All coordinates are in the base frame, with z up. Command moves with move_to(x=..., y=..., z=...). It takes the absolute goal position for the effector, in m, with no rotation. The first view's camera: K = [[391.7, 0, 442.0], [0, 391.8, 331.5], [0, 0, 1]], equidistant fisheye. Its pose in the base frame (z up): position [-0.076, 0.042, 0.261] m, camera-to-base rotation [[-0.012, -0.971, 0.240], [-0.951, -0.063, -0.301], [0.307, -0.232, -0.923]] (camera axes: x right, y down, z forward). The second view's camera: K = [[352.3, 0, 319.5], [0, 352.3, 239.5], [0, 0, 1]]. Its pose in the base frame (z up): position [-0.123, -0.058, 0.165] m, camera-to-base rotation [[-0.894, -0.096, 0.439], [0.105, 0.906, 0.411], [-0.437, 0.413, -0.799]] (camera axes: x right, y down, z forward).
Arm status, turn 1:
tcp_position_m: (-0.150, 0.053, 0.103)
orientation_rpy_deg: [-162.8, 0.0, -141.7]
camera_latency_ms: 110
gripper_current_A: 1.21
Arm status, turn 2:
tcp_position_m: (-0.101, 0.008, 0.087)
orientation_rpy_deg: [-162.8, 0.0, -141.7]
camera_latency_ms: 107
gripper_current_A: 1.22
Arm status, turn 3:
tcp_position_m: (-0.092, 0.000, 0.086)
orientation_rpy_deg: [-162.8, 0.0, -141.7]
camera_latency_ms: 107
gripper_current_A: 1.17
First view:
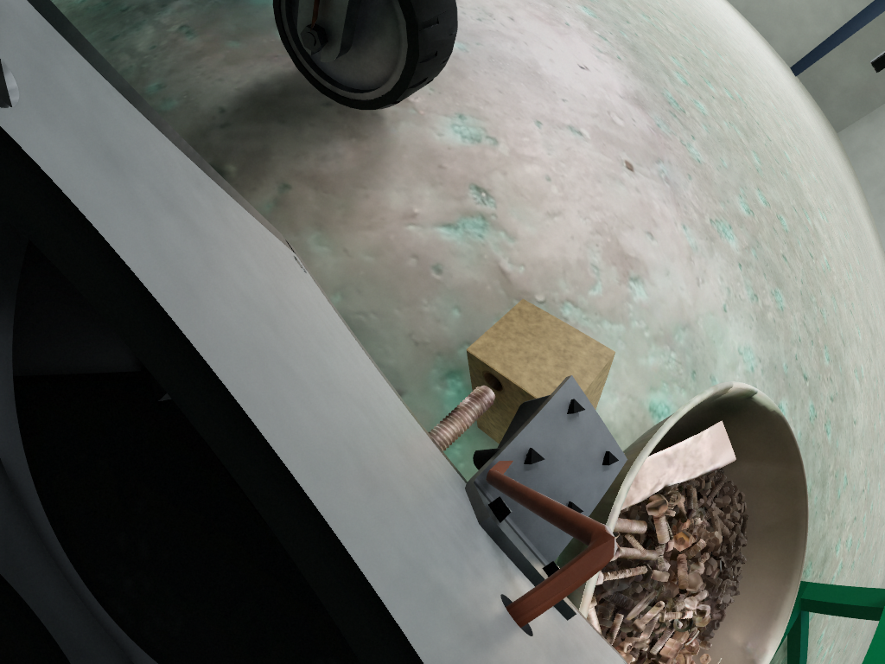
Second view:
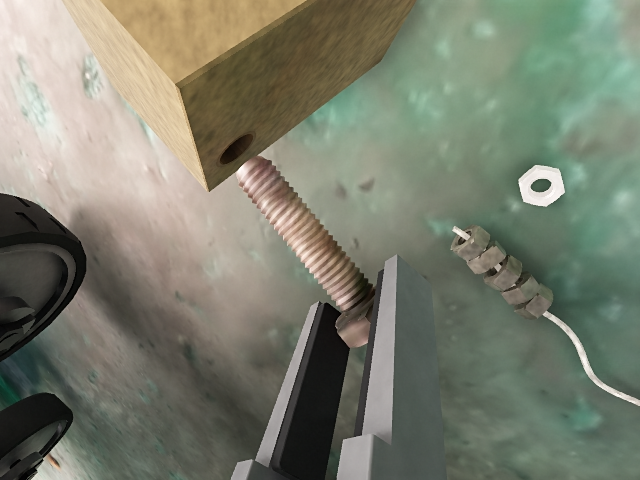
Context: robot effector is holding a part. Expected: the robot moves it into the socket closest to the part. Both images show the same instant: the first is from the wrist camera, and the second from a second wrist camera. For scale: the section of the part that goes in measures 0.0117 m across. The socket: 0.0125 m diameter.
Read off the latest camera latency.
107 ms
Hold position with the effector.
move_to(x=-0.092, y=0.000, z=0.086)
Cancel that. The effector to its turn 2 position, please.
move_to(x=-0.101, y=0.008, z=0.087)
